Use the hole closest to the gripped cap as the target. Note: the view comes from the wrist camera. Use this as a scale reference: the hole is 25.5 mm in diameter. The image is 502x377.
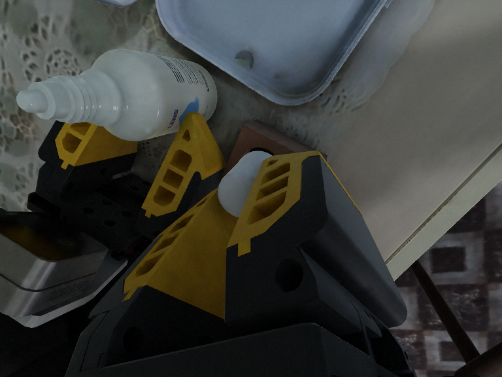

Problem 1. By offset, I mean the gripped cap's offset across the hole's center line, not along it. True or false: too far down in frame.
False
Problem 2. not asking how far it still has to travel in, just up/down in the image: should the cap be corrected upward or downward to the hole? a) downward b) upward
a
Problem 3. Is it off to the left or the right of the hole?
right
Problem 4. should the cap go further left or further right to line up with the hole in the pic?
further left
